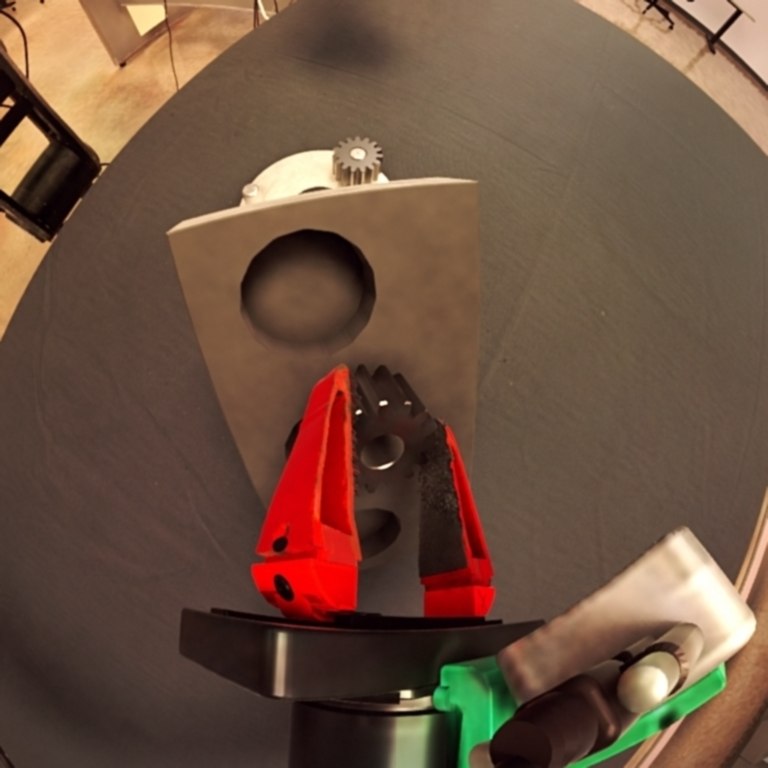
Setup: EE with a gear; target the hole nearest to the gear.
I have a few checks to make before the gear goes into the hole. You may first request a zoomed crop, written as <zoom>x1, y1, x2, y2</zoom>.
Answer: <zoom>210, 290, 500, 580</zoom>
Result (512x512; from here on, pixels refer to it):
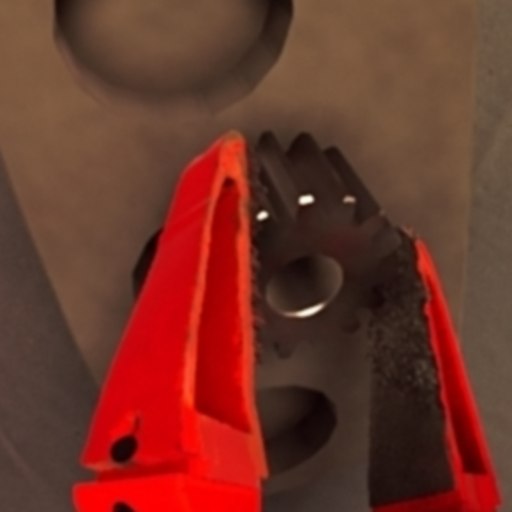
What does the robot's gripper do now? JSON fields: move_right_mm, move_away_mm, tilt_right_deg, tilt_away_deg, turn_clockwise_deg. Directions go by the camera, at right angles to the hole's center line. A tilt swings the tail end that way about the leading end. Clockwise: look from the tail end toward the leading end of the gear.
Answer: {"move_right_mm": -14.4, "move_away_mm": 16.5, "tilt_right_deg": 0, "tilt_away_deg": -2, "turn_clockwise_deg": 0}
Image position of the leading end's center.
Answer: (268, 212)
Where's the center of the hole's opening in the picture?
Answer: (228, 278)
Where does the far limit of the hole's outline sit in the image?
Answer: (257, 339)
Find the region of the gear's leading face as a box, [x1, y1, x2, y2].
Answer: [175, 129, 355, 283]
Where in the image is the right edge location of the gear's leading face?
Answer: (354, 175)
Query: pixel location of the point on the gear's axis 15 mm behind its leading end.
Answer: (288, 254)
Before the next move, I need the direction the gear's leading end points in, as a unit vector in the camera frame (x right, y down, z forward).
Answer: [-0.33, -0.52, 0.79]
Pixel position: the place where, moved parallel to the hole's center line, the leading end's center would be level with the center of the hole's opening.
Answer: (264, 204)
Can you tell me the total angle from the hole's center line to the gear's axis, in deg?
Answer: 2
